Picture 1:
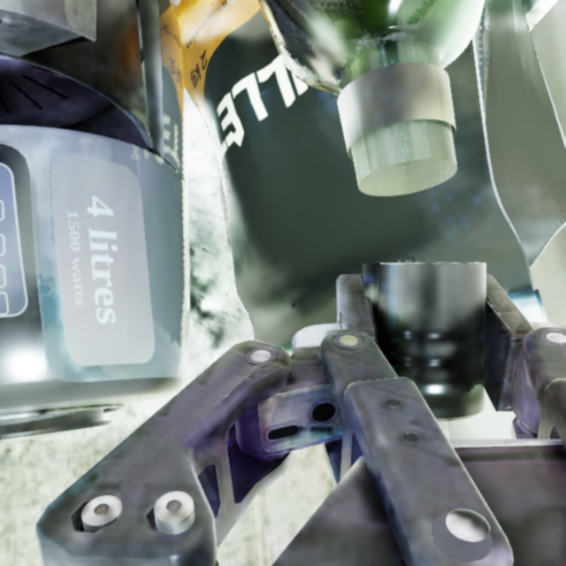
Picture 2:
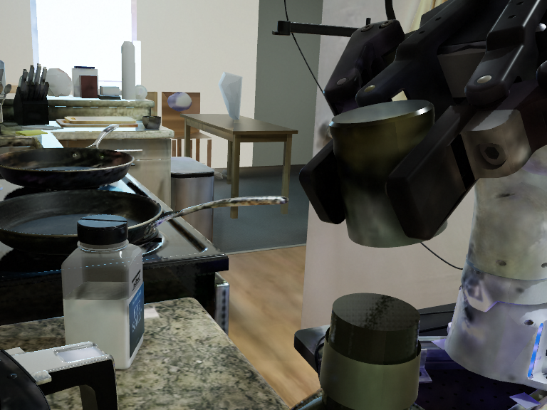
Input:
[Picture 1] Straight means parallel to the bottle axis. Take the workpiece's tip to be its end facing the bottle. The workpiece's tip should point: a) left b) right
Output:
a

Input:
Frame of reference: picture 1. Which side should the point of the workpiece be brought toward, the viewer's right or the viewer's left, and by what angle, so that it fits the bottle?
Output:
The viewer's left, 10°

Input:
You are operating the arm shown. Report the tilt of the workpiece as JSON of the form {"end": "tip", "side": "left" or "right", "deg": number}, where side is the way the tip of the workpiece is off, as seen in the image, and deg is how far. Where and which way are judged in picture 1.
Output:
{"end": "tip", "side": "right", "deg": 10}

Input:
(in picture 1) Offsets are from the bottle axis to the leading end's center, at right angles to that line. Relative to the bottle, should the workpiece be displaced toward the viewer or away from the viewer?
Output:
Away from the viewer

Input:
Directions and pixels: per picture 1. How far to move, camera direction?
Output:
8 mm away from the camera.

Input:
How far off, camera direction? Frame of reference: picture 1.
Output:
8 mm too close to the camera.

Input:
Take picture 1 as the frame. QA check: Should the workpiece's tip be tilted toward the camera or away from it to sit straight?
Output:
The tip should be tilted 11° away from the camera.
